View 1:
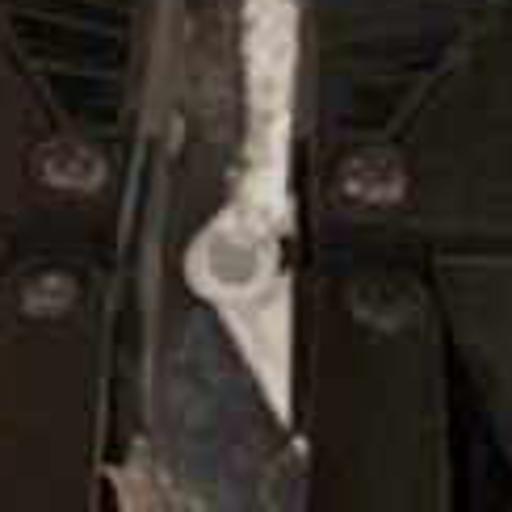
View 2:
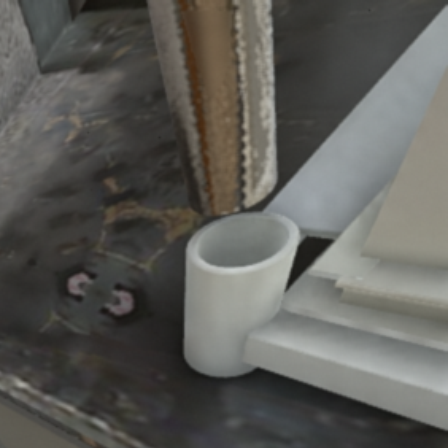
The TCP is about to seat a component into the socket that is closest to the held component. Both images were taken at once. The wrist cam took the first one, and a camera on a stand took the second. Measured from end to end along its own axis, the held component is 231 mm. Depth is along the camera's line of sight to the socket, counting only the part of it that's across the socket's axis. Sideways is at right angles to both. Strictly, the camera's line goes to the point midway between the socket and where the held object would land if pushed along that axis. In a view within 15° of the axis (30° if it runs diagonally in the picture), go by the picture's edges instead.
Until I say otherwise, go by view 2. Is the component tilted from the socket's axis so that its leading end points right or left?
right
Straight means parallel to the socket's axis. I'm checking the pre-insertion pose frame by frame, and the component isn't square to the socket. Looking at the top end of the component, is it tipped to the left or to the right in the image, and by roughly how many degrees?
To the left, about 7°
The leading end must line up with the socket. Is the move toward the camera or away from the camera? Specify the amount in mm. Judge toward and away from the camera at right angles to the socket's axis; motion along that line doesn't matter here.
toward, 8 mm
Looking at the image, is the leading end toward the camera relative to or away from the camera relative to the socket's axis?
away
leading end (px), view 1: (250, 215)
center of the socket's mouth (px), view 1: (238, 253)
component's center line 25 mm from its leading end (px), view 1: (249, 199)
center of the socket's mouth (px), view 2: (239, 241)
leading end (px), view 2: (230, 190)
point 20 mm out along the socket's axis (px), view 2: (249, 175)
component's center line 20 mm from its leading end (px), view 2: (222, 121)
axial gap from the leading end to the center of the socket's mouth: 9 mm
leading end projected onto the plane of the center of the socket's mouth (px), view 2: (227, 218)
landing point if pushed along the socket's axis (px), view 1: (247, 218)
